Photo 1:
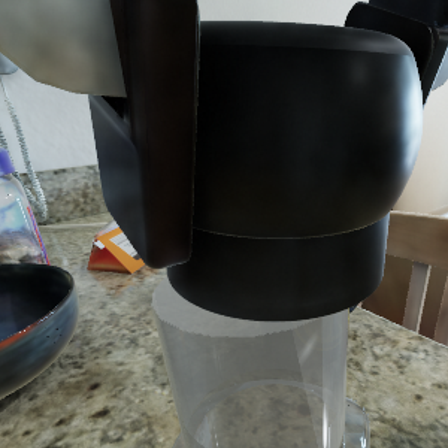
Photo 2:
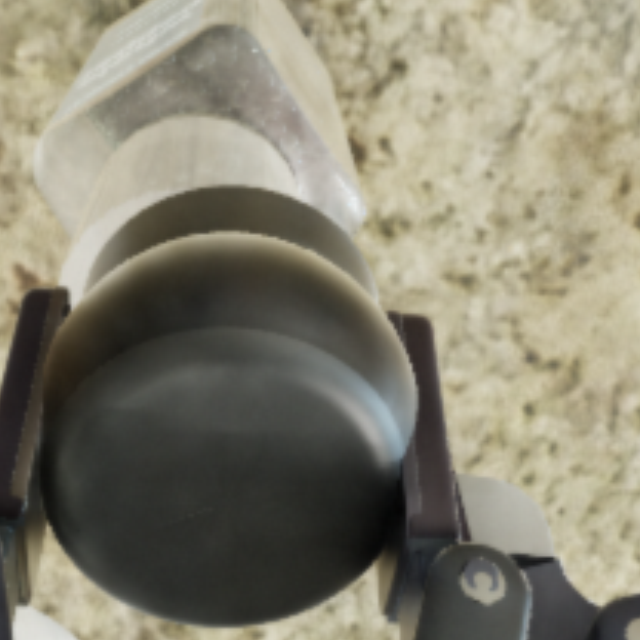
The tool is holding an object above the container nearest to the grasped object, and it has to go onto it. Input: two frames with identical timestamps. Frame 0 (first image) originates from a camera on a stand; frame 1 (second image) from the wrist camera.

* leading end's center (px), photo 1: (277, 261)
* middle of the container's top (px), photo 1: (252, 282)
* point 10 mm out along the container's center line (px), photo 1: (248, 239)
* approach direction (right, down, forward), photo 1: [0.03, 0.90, 0.43]
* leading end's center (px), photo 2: (230, 319)
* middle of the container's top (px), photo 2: (186, 309)
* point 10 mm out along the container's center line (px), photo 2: (182, 338)
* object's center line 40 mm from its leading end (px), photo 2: (225, 484)
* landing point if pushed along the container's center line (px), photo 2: (231, 311)
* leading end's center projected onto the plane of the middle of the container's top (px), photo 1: (277, 272)

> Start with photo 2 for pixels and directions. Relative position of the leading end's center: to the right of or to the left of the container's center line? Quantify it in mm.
right, 7.3 mm

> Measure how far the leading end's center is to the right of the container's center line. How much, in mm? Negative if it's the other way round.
+7.3

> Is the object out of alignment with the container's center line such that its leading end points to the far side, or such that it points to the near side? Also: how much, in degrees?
near side, 5.1°

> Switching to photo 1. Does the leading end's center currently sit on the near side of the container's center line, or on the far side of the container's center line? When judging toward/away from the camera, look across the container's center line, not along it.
far side

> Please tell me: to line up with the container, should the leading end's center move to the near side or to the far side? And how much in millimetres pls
near side, 4.3 mm
